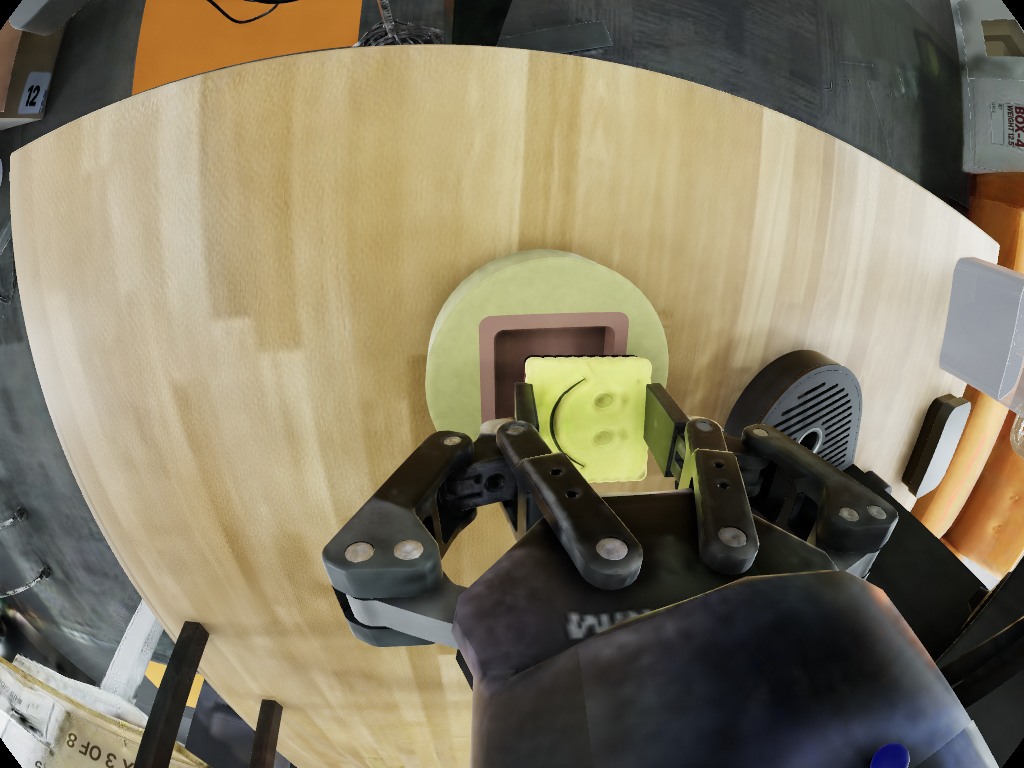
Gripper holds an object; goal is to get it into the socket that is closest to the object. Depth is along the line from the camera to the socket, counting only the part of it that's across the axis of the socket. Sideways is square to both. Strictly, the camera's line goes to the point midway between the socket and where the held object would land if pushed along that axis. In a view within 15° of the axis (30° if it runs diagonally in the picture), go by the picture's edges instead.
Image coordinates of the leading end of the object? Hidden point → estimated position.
(581, 413)
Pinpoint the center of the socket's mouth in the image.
(554, 385)
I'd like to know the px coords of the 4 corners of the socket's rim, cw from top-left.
(493, 330), (615, 325), (605, 433), (495, 442)
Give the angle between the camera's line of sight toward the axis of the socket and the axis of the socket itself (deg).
28
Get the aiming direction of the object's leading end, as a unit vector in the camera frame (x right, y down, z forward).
[0.00, -0.12, 0.99]
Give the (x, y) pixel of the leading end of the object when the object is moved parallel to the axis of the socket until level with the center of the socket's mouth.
(574, 401)
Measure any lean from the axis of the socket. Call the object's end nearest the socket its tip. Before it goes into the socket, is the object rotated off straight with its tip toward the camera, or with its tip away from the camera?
It's rotated with its tip away from the camera.
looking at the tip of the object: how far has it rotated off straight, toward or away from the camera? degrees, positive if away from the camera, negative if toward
+19°
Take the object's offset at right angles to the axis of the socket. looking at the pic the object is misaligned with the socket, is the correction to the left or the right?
to the left
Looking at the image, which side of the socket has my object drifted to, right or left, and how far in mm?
Right, 4.1 mm
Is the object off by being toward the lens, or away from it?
Away from the lens, 12.4 mm.
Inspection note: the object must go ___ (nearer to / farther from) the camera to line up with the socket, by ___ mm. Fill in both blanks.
Nearer to, 12.4 mm
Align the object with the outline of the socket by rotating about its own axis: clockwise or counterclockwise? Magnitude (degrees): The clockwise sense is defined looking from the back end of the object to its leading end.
1 degree counterclockwise
